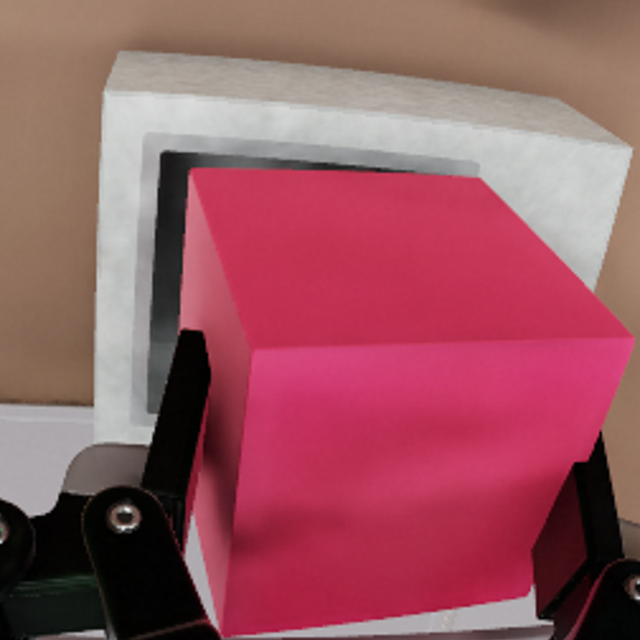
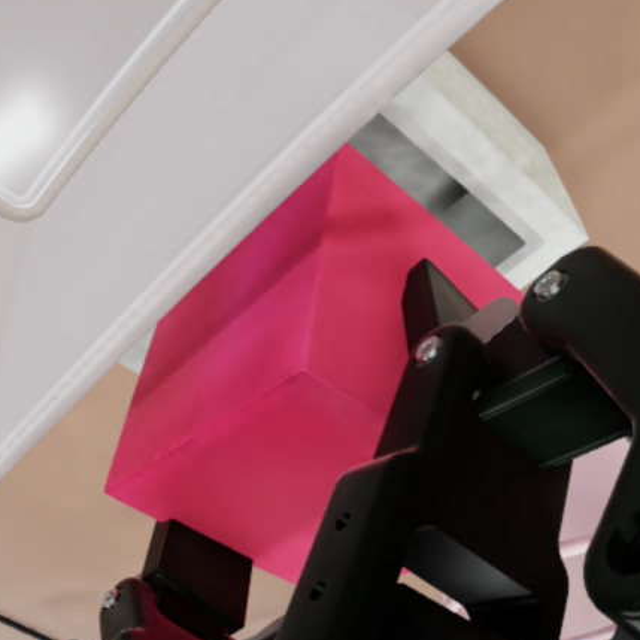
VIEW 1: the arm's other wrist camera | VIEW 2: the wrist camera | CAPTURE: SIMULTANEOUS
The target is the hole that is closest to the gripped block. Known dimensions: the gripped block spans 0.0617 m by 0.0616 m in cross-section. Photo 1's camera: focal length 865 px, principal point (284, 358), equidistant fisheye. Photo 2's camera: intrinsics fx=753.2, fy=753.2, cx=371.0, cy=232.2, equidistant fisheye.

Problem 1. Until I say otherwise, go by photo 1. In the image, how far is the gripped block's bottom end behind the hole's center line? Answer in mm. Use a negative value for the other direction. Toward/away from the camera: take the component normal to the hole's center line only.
-1.2

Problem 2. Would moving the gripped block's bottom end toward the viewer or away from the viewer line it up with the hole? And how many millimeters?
Away, 1.2 mm

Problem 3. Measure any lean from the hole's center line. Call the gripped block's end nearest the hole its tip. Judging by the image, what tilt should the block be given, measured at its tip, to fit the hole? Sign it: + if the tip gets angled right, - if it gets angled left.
5°

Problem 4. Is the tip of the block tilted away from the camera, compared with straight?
No

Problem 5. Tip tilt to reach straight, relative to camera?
7° away from the camera.

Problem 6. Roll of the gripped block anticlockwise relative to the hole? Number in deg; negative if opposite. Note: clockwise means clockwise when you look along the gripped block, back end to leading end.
1
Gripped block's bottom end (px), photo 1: (322, 302)
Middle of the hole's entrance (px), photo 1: (296, 299)
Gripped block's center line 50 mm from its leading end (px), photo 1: (397, 454)
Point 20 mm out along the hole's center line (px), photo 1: (308, 343)
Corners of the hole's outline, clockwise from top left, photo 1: (160, 150), (461, 176), (407, 423), (145, 413)
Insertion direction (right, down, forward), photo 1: [-0.11, -0.51, 0.85]
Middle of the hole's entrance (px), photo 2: (346, 251)
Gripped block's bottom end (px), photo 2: (344, 286)
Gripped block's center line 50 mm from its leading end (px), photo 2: (324, 462)
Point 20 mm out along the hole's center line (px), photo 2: (351, 308)
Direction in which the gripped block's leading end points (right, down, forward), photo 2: [0.05, -0.64, 0.76]
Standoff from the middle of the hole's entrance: 6.8 mm
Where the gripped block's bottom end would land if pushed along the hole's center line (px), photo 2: (343, 268)
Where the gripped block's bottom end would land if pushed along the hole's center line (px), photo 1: (317, 288)

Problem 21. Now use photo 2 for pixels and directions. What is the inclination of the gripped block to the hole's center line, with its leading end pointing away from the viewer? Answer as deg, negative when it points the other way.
-2

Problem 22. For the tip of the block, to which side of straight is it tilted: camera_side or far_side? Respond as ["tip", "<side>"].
["tip", "camera_side"]

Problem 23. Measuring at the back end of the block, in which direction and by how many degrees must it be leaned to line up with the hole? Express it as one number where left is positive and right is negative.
-8°

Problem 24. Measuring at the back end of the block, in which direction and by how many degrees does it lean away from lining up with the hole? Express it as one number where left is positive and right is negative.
+8°
